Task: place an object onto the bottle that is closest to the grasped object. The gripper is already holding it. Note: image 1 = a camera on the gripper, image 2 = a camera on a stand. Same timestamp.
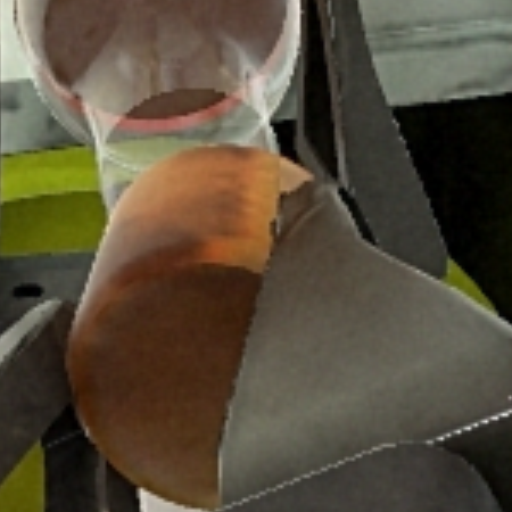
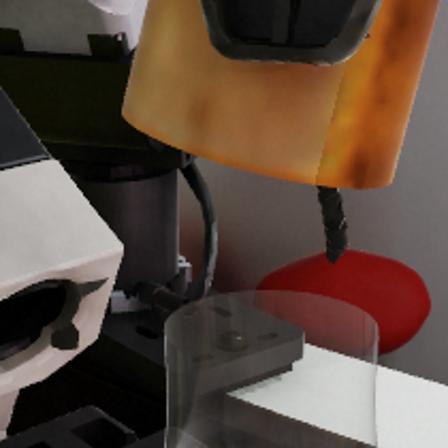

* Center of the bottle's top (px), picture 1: (189, 170)
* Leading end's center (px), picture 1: (228, 264)
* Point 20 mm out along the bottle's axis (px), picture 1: (206, 249)
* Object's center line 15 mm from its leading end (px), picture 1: (220, 324)
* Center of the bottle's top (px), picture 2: (271, 327)
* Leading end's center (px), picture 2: (257, 143)
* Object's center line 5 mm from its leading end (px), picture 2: (268, 101)
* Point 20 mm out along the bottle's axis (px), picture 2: (272, 167)
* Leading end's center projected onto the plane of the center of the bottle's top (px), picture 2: (256, 332)
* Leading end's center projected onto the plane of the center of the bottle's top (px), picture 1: (206, 170)
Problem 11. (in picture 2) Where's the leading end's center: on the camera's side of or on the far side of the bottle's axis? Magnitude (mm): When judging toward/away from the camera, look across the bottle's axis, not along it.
1.7 mm to the camera's side
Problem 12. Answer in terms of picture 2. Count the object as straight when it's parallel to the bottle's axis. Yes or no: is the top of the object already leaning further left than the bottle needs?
no
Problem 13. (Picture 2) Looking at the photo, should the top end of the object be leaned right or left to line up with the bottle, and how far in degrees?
Left, 13°
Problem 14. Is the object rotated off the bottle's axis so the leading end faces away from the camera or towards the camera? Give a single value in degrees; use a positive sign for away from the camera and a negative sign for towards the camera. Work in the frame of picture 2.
-3
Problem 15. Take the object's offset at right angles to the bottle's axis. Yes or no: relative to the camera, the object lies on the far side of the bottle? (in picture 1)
Yes
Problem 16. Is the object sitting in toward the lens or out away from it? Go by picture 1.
out
